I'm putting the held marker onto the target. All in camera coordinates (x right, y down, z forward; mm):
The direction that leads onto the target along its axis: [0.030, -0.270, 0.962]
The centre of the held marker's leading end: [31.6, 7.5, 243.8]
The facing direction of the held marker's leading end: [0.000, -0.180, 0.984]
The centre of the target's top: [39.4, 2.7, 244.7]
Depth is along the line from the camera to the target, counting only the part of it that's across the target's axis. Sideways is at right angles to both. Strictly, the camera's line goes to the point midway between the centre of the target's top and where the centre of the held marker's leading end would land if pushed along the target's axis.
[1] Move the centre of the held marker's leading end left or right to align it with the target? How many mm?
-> Right, 8.9 mm
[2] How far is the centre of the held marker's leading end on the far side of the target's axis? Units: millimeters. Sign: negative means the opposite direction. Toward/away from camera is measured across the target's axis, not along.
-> 1.2
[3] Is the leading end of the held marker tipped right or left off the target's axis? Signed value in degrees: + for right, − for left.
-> -4
